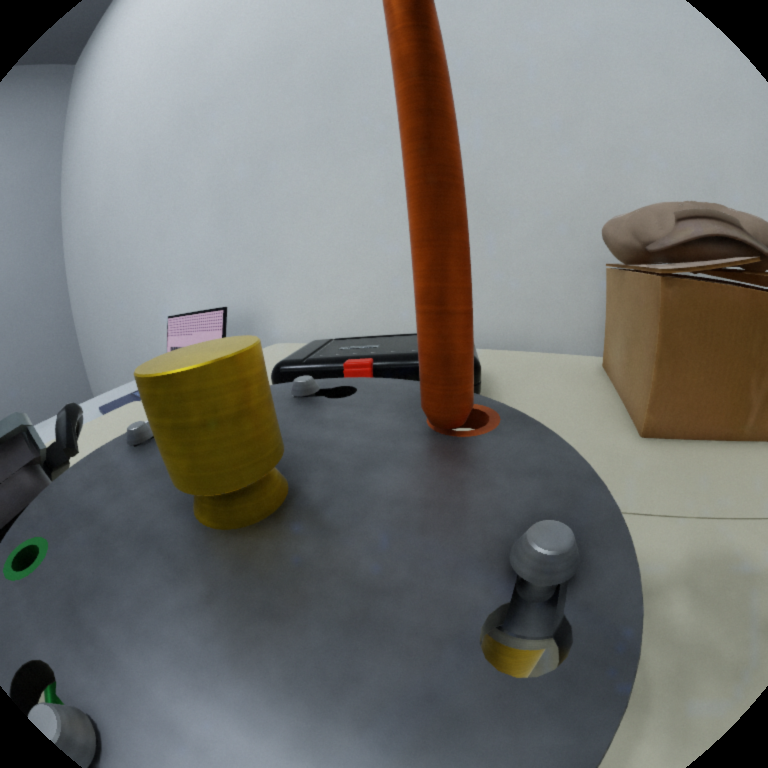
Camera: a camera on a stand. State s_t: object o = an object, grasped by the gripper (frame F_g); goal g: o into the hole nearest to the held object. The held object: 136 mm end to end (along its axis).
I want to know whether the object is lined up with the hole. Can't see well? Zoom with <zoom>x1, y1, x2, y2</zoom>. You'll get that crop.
<zoom>280, 240, 550, 510</zoom>
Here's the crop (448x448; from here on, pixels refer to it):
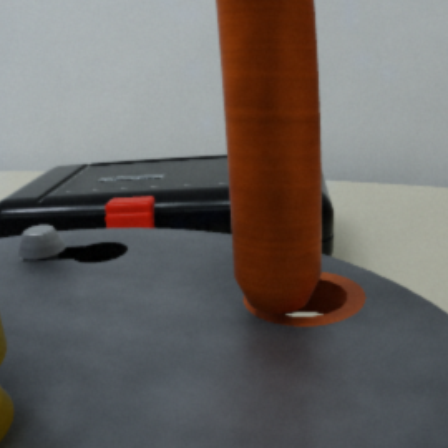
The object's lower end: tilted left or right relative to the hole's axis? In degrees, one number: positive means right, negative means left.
-1
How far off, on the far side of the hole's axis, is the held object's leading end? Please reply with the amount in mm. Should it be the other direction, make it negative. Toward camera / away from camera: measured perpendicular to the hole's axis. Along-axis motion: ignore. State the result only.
-3.4
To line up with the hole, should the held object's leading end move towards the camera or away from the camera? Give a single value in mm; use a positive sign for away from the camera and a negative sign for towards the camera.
3.4
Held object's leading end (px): (277, 298)
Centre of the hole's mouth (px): (304, 296)
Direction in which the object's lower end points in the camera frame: [0.09, 0.94, 0.34]
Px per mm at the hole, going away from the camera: 3.1
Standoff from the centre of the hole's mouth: 1.4 mm
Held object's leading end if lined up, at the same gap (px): (304, 287)
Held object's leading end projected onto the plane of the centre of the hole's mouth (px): (278, 307)
